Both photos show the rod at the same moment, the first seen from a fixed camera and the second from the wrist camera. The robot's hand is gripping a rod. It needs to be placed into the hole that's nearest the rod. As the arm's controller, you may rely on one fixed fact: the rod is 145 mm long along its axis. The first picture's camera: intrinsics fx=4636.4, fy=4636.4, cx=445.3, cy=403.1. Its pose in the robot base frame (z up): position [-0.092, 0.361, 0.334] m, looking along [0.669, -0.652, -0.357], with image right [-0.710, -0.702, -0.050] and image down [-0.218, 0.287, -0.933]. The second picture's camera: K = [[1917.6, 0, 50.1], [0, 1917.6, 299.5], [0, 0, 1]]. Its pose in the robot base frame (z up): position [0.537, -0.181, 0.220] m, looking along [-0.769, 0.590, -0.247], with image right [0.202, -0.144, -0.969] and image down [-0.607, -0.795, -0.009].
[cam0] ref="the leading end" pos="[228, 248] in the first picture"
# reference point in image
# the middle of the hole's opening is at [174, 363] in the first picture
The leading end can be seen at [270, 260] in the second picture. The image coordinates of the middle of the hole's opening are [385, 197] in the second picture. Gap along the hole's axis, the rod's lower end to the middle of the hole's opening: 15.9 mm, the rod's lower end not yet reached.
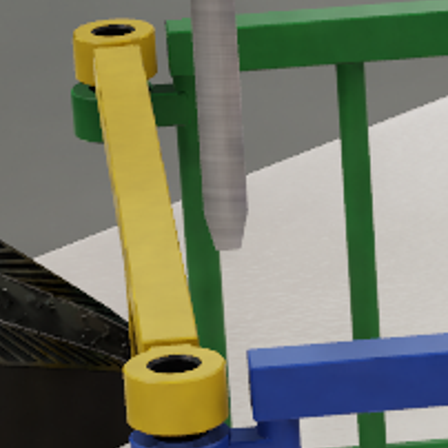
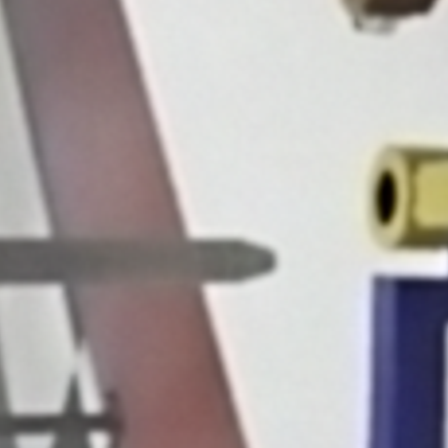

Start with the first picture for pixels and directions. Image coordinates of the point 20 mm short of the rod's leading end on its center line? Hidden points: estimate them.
[218, 101]

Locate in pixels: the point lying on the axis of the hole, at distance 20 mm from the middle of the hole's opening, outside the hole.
[163, 225]

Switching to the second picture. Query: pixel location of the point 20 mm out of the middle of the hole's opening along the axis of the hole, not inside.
[242, 194]

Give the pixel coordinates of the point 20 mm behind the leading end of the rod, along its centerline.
[135, 261]

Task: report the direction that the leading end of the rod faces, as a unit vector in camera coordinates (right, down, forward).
[0.90, -0.01, 0.44]

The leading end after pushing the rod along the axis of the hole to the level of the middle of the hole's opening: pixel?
[384, 262]

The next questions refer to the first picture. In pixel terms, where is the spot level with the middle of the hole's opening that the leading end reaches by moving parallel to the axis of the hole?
[236, 358]

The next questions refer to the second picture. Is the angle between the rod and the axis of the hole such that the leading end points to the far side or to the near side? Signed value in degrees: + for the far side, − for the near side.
+12

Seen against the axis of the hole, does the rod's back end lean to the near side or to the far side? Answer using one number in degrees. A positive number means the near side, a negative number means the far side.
+12

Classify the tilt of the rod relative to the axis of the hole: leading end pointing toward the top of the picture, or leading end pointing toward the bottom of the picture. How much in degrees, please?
1 degree up

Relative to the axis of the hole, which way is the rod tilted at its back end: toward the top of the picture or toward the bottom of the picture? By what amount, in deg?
1 degree down

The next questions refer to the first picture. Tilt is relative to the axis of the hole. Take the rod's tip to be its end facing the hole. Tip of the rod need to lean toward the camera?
No
